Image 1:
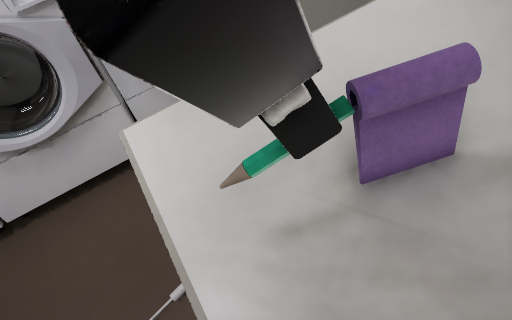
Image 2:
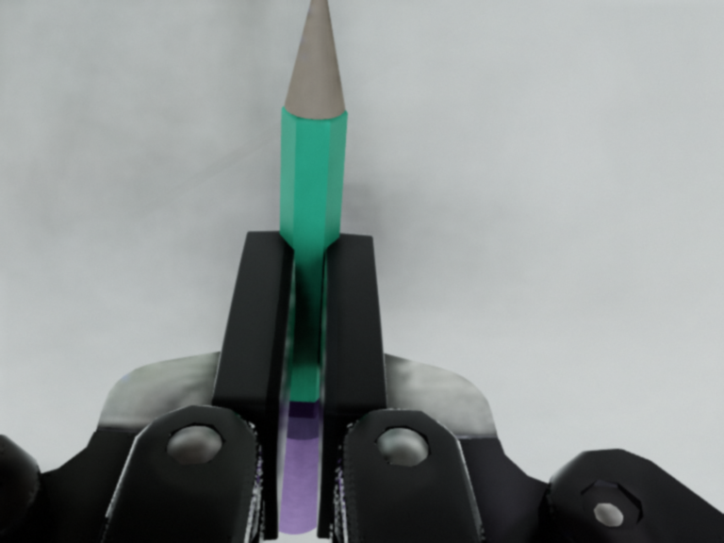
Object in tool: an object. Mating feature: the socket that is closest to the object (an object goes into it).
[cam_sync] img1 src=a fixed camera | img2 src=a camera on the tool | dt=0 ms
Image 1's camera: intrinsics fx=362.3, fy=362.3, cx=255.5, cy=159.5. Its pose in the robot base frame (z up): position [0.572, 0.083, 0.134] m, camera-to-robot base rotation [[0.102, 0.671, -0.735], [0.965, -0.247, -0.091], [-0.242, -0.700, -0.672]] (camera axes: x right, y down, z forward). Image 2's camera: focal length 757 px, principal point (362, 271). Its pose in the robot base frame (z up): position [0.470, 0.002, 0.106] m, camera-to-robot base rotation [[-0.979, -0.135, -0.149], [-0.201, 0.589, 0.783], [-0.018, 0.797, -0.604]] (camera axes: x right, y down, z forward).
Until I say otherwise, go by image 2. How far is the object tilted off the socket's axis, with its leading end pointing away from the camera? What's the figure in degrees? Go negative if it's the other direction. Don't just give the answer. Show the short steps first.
If it were straight, the object would be seen about 28° from end-on
It's seen about 47° from end-on
Its tail end leans 47 - 28 = 19° further from the camera, so its leading end points nearer to the camera
Answer: -19
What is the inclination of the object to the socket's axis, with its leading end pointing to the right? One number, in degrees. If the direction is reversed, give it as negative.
1
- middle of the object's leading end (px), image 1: (349, 103)
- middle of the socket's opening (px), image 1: (353, 101)
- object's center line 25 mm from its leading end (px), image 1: (294, 139)
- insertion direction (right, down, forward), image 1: [0.95, -0.32, -0.01]
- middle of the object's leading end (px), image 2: (303, 387)
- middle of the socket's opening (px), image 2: (302, 395)
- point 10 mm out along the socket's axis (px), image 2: (304, 364)
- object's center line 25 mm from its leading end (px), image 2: (308, 259)
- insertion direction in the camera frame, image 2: [-0.10, 0.60, 0.79]
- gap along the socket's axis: 1.8 mm
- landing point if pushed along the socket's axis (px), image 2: (302, 392)
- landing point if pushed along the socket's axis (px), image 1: (353, 102)
